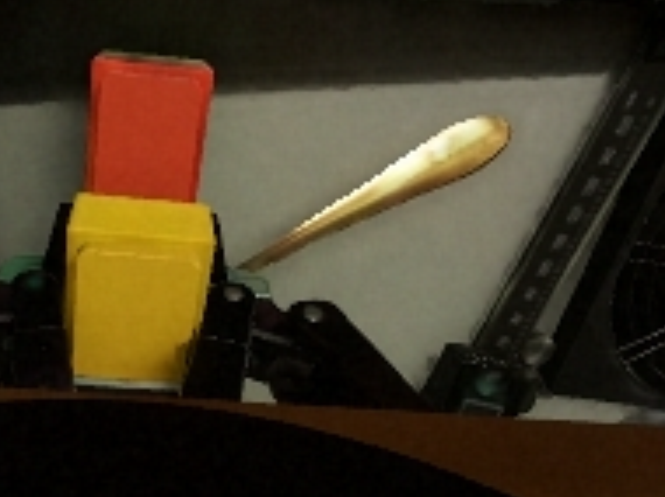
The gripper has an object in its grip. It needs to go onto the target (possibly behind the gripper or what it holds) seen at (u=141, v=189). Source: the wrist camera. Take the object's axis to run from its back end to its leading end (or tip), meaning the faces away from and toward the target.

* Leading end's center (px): (132, 309)
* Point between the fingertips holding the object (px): (136, 231)
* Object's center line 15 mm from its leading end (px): (129, 343)
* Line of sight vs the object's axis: 33.3°
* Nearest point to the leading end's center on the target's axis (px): (139, 209)
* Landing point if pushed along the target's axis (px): (134, 280)
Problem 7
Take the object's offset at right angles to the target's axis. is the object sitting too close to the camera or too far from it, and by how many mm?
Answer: too far from the camera, 27.3 mm
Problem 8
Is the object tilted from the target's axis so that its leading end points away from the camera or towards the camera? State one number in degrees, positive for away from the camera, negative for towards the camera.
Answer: -8.3
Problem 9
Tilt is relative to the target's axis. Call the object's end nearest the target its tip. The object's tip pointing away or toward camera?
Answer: toward
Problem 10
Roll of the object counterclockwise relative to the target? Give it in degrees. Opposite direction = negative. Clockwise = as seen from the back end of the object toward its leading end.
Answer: 0.4
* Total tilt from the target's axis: 8.3°
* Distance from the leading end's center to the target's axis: 27.3 mm
